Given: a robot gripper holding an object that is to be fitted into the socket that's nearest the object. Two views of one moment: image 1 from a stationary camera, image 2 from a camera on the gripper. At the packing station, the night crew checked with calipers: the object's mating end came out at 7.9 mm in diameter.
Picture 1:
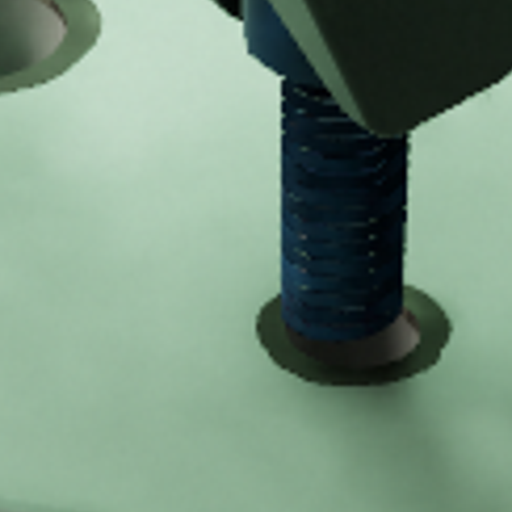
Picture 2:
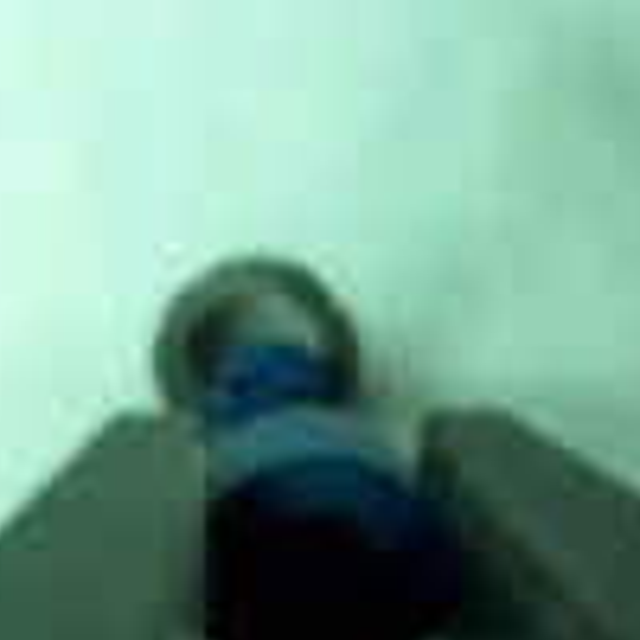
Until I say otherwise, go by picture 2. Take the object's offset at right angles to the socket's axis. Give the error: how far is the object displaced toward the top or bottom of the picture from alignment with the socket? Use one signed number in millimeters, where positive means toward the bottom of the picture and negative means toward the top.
+2 mm

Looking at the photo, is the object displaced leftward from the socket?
No

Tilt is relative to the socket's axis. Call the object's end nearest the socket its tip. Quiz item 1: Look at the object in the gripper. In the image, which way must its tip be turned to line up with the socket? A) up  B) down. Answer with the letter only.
B
